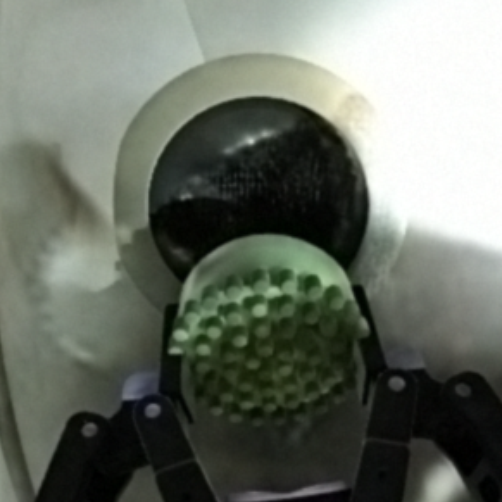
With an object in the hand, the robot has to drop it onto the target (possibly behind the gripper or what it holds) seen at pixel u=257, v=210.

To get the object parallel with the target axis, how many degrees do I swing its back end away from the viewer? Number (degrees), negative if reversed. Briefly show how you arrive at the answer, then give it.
Leading end at x=266, y=302
30 mm back along its center line: x=270, y=359
If it were straight, that would be at x=267, y=340
The difference has a component of 20.4 px away from the viewer
At about 2.77 px/mm, that's 20.4 / 2.77 = 7.4 mm
Its back end leans asin(7.4 / 30) = 14° that way, so its leading end points toward the viewer
Answer: -14
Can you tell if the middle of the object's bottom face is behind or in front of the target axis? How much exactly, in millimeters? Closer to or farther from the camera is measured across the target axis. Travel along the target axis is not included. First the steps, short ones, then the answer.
Leading end at x=266, y=302, target at x=257, y=210
Gap along the axis ≈ 11.3 mm
Pushed straight on, it lands at x=266, y=291
Its miss has a component of 81.4 px away from the viewer
Scale that way ≈ 2.52 px/mm
Offset = 81.4 / 2.52 = 32.3 mm
Answer: Behind, 32.3 mm
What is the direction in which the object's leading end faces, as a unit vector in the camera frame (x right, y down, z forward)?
[-0.07, -0.41, 0.91]
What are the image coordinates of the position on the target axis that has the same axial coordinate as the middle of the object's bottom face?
x=257, y=216
